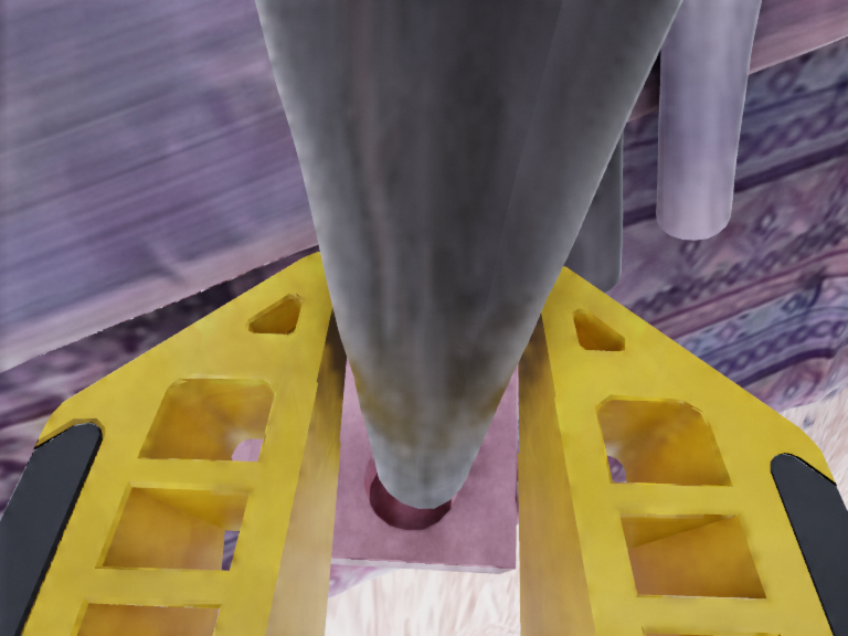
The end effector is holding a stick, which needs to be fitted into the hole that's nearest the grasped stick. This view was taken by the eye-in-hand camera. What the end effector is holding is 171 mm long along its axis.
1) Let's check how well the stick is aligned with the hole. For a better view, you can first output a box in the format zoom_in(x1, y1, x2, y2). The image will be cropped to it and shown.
zoom_in(290, 280, 560, 550)
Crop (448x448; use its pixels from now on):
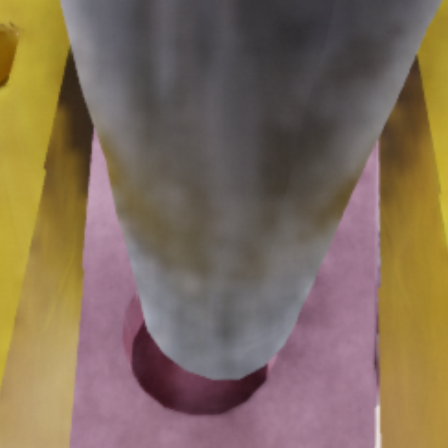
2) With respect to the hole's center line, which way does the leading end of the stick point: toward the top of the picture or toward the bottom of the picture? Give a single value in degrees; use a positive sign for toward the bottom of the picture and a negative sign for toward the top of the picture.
0
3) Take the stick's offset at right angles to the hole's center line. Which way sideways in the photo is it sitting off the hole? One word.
right
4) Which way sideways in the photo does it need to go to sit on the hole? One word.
left
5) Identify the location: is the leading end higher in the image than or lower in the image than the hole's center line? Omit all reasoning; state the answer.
Higher
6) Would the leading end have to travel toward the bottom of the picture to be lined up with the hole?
Yes
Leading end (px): (220, 300)
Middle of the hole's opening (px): (200, 334)
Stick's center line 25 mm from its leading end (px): (223, 265)
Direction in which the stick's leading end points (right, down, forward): [-0.02, 0.35, 0.94]
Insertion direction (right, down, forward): [-0.02, 0.35, 0.94]
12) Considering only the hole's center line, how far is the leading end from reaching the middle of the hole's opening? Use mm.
Unclear when looking along the axis: probably 0 to 21 mm. A look from the side would settle it.
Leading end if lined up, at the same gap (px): (201, 319)
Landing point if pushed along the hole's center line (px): (218, 316)
